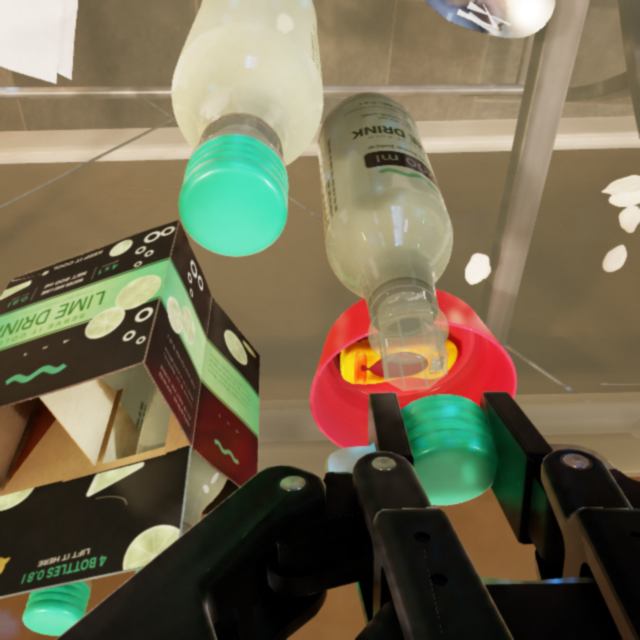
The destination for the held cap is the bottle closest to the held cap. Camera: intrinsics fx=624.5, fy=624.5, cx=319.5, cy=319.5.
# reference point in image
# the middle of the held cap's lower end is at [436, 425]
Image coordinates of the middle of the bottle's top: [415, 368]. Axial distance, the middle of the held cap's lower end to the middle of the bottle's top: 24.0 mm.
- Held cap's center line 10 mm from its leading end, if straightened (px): [443, 456]
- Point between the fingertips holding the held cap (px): [437, 424]
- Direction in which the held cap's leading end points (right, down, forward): [-0.03, -0.64, 0.77]
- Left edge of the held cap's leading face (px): [389, 434]
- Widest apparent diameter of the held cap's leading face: 98 px
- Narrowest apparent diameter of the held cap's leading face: 63 px
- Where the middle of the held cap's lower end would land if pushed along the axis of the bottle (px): [422, 362]
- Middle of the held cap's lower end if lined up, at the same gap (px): [429, 430]

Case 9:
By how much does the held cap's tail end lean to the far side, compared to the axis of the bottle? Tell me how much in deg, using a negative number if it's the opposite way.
-1

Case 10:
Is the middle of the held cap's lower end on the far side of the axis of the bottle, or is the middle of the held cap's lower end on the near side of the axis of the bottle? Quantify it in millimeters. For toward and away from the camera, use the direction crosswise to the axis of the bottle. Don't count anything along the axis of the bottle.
Near side, 1.5 mm

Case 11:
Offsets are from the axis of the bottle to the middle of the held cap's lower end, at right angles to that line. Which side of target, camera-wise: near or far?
Near.
